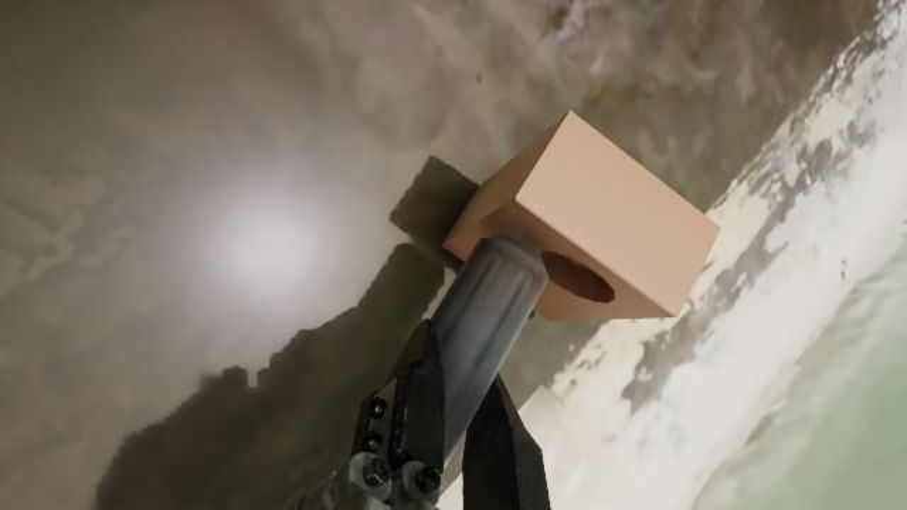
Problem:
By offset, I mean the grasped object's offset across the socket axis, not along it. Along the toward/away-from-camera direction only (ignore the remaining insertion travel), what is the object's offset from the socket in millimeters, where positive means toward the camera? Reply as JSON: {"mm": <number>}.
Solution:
{"mm": 4.0}
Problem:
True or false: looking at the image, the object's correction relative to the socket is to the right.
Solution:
True
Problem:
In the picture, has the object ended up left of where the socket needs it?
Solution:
Yes
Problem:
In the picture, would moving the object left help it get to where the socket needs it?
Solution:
No
